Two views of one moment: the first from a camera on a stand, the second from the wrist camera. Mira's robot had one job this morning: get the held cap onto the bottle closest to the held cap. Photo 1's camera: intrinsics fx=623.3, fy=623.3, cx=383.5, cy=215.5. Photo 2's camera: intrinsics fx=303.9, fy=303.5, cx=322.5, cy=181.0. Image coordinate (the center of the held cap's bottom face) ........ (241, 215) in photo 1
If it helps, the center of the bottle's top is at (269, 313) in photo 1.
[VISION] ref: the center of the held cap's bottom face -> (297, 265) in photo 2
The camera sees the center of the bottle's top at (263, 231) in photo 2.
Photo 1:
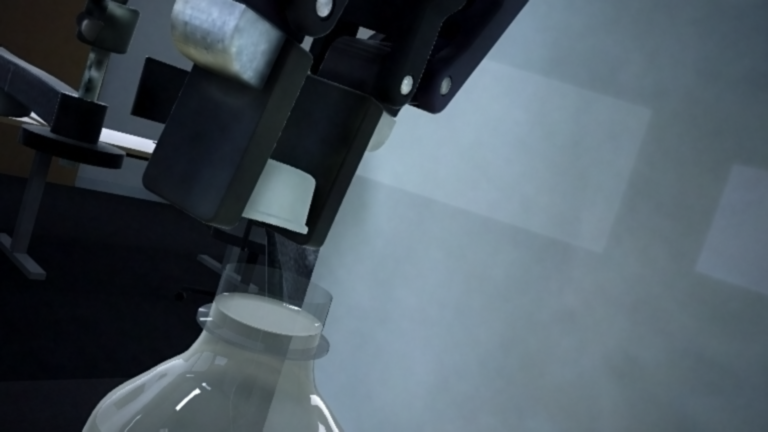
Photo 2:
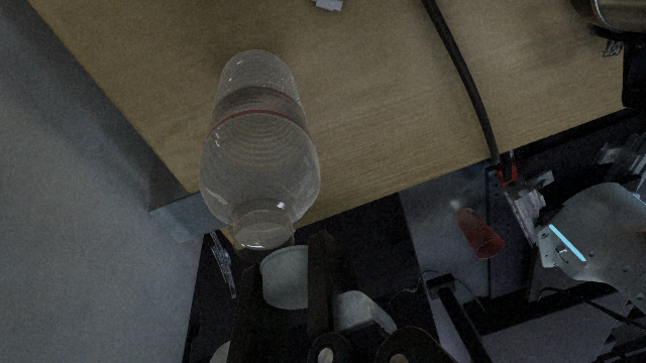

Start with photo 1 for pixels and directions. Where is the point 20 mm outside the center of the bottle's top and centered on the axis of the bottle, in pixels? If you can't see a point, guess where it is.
(295, 229)
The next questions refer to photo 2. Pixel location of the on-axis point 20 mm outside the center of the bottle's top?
(265, 269)
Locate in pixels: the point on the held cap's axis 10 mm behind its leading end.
(299, 289)
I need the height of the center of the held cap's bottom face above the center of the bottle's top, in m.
0.0200
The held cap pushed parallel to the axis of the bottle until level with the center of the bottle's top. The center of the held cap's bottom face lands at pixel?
(292, 228)
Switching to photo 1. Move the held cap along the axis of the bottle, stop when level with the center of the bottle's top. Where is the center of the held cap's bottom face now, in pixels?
(215, 303)
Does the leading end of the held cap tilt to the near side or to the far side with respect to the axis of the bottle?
Near side
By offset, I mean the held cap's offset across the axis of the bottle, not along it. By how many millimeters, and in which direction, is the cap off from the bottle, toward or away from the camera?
3.4 mm toward the camera
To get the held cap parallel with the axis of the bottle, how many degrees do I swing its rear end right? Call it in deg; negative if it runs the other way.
1
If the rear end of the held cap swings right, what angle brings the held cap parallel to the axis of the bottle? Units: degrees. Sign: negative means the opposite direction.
1
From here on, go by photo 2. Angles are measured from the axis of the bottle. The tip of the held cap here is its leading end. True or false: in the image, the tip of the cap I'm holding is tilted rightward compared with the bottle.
True
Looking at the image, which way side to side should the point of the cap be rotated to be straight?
Left
